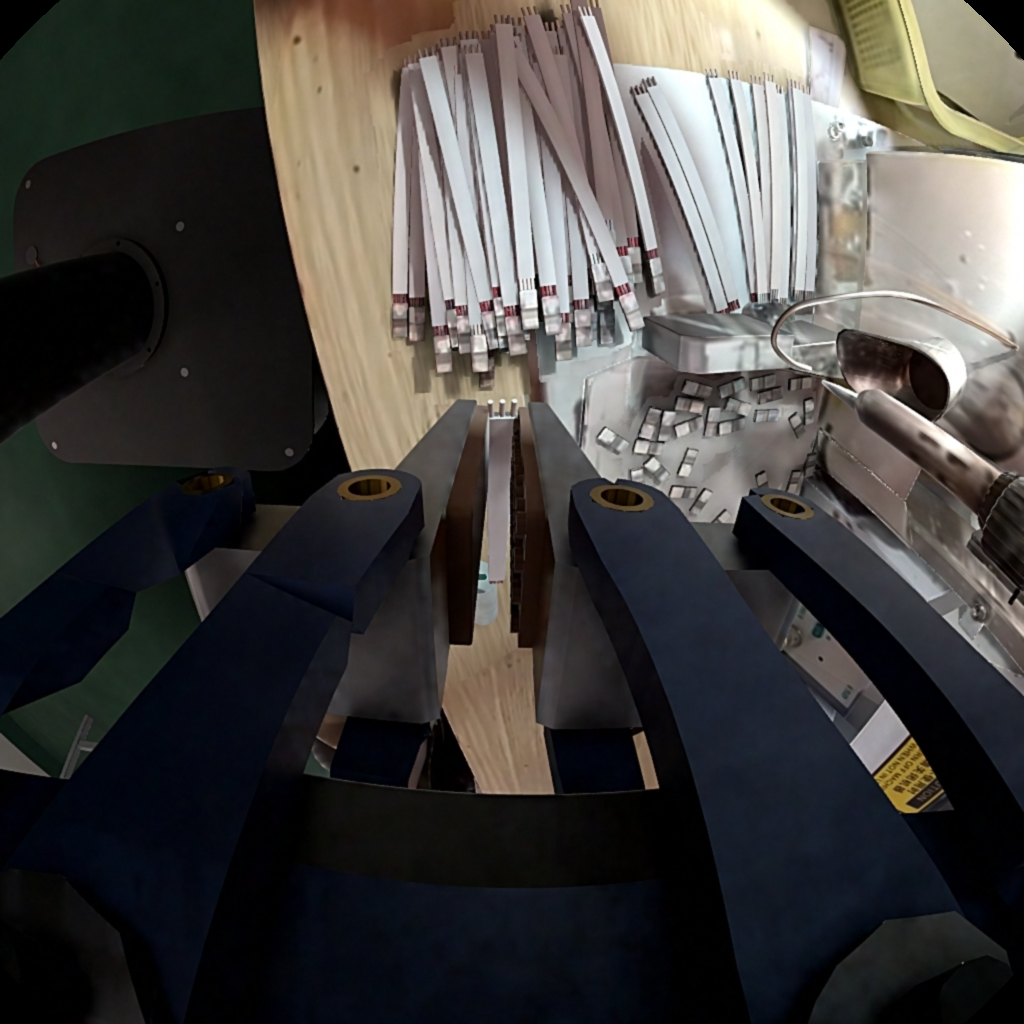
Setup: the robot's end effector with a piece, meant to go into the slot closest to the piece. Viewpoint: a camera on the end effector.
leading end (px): (496, 582)
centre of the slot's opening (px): (478, 577)
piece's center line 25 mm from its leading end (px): (497, 560)
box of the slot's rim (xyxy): [470, 573, 487, 580]
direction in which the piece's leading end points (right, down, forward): [-0.04, 0.45, 0.89]
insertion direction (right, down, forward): [-0.02, 0.49, 0.87]
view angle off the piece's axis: 18.5°
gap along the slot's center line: 18 mm
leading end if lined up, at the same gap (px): (476, 561)
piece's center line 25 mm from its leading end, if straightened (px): (495, 557)
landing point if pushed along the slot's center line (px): (497, 596)

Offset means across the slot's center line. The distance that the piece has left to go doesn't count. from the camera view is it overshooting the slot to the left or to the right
to the right

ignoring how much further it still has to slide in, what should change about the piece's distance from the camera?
make it farther

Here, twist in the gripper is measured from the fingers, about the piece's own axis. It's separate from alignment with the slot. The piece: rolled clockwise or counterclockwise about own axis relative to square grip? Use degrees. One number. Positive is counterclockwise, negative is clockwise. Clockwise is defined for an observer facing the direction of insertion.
5.6

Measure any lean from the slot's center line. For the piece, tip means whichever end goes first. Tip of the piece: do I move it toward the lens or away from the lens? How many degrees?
Toward the lens, 2.4°

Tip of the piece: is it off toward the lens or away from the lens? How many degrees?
Away from the lens, 2.4°

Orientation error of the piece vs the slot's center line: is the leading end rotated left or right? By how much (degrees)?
1.2° left
